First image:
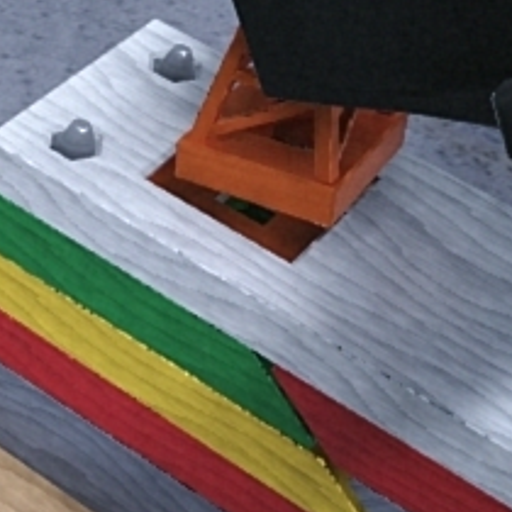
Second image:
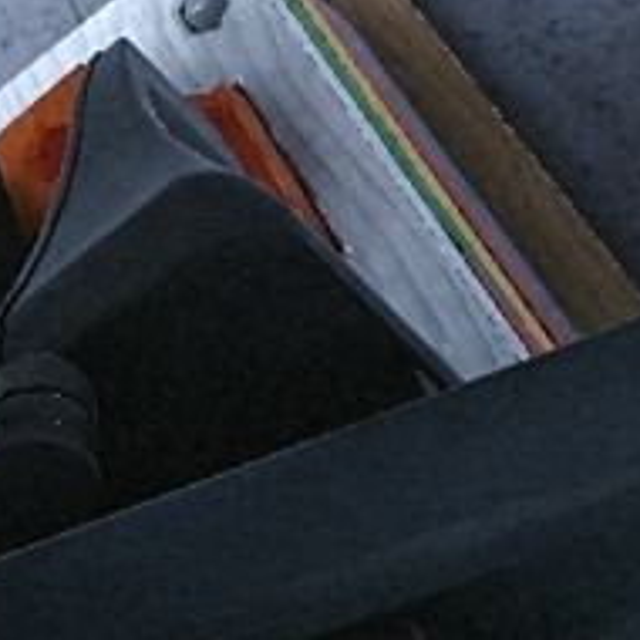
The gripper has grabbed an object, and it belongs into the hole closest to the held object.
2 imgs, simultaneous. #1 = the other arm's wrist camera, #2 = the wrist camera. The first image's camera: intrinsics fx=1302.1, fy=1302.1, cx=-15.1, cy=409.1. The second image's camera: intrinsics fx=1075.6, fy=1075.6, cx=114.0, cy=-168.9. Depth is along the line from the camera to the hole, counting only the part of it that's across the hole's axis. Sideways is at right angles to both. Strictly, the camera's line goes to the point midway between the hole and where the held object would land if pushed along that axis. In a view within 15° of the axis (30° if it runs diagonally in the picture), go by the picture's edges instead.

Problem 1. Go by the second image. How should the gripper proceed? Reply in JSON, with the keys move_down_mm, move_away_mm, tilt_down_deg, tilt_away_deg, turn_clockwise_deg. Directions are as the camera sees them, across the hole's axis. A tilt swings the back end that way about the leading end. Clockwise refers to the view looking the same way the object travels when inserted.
{"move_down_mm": -1.8, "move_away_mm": 3.6, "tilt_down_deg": 7, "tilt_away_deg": -9, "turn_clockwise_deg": 2}
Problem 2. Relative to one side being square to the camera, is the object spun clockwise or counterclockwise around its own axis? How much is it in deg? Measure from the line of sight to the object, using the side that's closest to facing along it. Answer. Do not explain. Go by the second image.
32° clockwise
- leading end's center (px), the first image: (289, 163)
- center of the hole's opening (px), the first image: (260, 176)
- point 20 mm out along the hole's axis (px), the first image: (292, 85)
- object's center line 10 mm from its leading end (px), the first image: (294, 114)
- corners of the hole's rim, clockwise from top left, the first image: (140, 174), (232, 100), (377, 178), (292, 263)
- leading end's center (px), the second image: (216, 231)
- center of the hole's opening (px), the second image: (210, 217)
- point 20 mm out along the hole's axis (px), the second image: (153, 203)
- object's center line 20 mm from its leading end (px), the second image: (144, 195)
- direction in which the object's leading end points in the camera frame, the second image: [0.57, 0.50, 0.65]
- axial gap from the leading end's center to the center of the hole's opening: 4.6 mm
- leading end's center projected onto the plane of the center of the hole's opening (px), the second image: (228, 234)
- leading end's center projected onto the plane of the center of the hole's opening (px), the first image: (281, 183)
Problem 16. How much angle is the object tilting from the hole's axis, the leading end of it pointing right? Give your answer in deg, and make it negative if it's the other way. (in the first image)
11
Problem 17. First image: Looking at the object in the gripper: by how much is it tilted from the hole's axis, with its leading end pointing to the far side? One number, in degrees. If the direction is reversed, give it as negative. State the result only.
-2
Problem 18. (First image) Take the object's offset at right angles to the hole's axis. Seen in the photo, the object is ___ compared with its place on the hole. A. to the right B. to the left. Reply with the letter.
A
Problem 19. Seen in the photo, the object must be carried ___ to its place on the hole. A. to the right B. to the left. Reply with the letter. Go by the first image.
B
